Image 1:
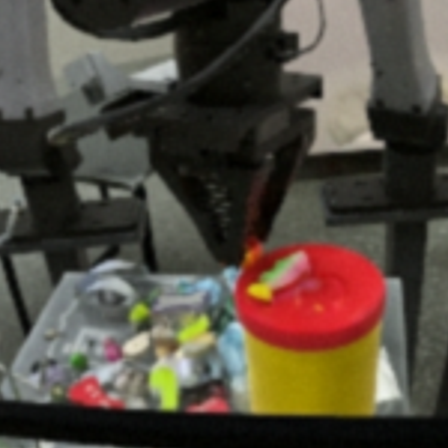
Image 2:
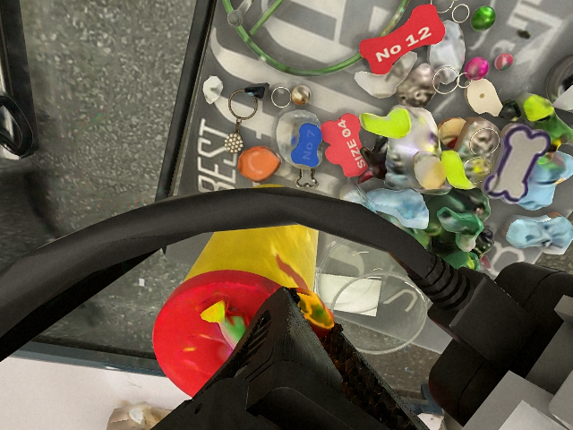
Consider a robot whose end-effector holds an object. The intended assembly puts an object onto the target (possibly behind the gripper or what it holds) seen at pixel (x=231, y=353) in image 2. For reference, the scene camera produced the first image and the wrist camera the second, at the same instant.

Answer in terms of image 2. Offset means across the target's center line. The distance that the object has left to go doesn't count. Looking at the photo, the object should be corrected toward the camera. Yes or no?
No

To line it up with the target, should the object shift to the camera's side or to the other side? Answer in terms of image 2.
the other side
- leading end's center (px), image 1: (240,254)
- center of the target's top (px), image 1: (309,284)
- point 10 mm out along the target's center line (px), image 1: (309,269)
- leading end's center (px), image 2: (301,311)
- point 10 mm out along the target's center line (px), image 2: (227,368)
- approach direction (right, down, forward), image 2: [0.09, -0.40, 0.91]
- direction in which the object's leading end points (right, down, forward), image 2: [0.09, -0.40, 0.91]
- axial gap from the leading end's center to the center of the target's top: 0.4 cm
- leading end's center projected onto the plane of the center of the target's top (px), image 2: (301,306)
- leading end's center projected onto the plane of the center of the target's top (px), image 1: (241,259)

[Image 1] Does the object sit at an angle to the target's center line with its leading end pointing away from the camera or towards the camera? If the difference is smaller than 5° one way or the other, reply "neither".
neither
